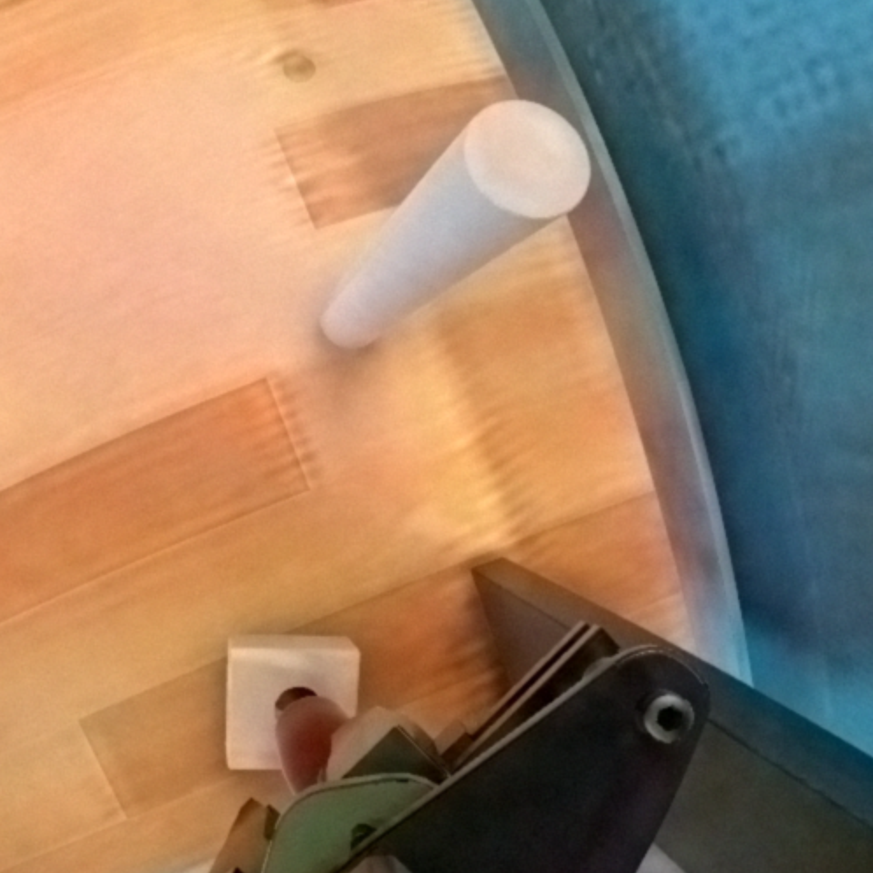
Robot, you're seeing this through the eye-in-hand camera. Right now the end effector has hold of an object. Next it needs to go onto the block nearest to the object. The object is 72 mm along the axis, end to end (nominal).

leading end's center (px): [311, 730]
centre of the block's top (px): [293, 710]
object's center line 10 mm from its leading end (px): [320, 749]
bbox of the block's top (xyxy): [227, 647, 361, 770]
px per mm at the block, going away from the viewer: 4.1
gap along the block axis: 6.6 mm
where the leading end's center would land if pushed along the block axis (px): [308, 721]

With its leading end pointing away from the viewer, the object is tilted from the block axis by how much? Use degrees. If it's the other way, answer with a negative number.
-7

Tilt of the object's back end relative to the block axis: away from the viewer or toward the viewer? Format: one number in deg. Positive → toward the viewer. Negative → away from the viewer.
-7

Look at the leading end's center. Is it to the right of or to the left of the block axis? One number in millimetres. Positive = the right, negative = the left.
2.3

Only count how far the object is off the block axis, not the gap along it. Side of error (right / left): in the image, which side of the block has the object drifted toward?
Right

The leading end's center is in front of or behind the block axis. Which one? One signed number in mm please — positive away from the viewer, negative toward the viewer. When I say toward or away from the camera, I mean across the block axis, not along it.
3.8

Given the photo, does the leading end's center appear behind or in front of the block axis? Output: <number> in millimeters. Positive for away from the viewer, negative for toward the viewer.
3.8

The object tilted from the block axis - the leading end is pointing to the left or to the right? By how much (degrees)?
1 degree left
